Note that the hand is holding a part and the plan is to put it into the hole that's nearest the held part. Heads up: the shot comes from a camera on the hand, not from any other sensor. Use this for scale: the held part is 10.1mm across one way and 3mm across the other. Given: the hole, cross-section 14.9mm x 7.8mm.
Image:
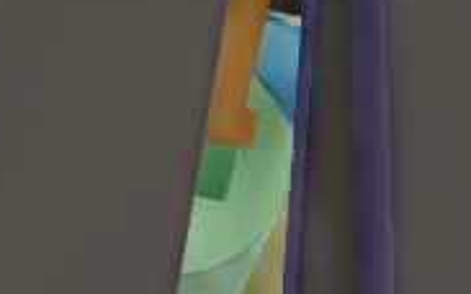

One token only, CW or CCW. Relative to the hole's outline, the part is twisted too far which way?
CCW
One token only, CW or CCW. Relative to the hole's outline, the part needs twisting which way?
CW
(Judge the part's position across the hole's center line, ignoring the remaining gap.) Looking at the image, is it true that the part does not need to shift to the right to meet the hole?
Yes
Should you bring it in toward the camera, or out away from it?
In toward the camera
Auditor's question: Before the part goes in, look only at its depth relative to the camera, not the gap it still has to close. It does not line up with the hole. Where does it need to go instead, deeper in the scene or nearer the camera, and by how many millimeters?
Nearer the camera, 2.1 mm
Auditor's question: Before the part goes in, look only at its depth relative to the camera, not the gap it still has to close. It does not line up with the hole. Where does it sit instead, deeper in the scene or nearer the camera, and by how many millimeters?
Deeper in the scene, 2.1 mm
